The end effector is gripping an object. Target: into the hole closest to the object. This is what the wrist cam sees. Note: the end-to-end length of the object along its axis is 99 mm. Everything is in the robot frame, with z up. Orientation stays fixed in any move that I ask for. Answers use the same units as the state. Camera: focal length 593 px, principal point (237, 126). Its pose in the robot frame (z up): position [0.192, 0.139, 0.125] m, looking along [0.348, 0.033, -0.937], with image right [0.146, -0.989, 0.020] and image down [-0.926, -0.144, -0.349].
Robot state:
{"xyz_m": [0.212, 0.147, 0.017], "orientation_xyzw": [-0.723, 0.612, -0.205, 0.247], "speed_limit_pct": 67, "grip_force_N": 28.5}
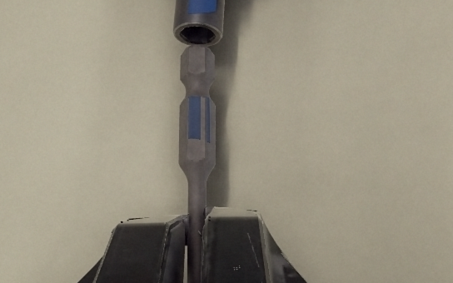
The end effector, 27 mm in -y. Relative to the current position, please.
[0.000, -0.027, 0.000]

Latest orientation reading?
[-0.723, 0.612, -0.205, 0.247]

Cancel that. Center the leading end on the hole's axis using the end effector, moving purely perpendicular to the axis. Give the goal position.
[0.212, 0.147, 0.019]
